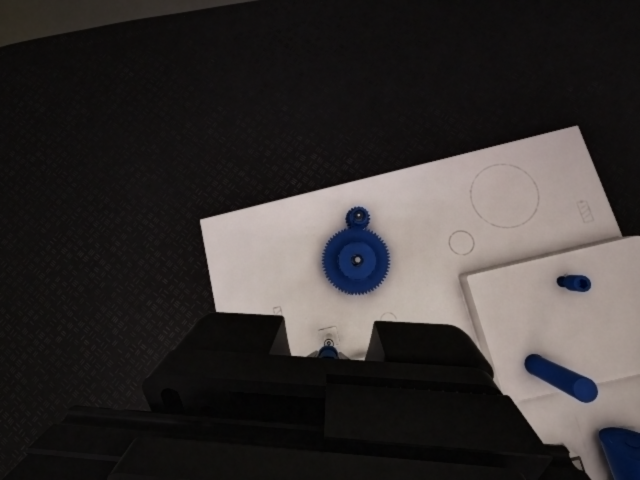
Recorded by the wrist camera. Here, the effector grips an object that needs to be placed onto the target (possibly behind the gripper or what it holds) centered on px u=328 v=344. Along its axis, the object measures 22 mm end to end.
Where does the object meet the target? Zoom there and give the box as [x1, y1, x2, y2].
[270, 290, 370, 390]
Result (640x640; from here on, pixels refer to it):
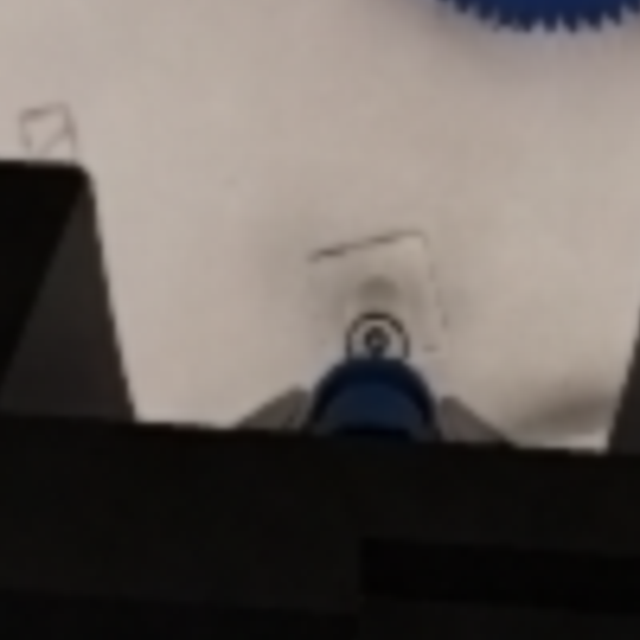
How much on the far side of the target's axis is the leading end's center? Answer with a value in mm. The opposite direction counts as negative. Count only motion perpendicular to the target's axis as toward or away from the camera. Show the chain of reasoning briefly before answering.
Leading end at (373, 420), target at (376, 346)
Gap along the axis ≈ 32.8 mm
Pushed straight on, it lands at (376, 315)
Its miss has a component of 31.1 px nearer to the camera
Scale that way ≈ 7.79 px/mm
Offset = 31.1 / 7.79 = 4.0 mm
So: -4.0
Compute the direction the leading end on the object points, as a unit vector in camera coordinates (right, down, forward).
[0.05, 0.07, 1.00]
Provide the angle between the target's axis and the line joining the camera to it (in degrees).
20
